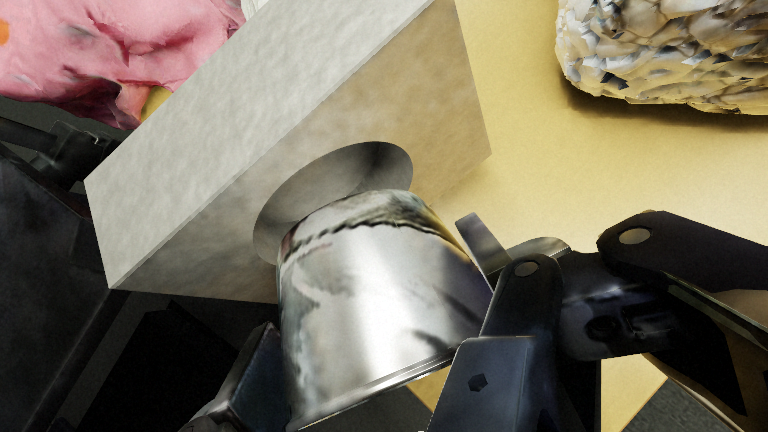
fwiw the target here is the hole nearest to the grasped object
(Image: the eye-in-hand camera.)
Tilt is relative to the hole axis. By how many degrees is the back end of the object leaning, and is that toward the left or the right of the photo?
11°, toward the left.

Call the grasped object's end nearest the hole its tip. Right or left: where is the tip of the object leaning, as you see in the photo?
right

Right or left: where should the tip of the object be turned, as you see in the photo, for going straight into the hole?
left

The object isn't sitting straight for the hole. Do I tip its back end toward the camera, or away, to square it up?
Toward

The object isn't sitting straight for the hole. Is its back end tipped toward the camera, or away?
Away
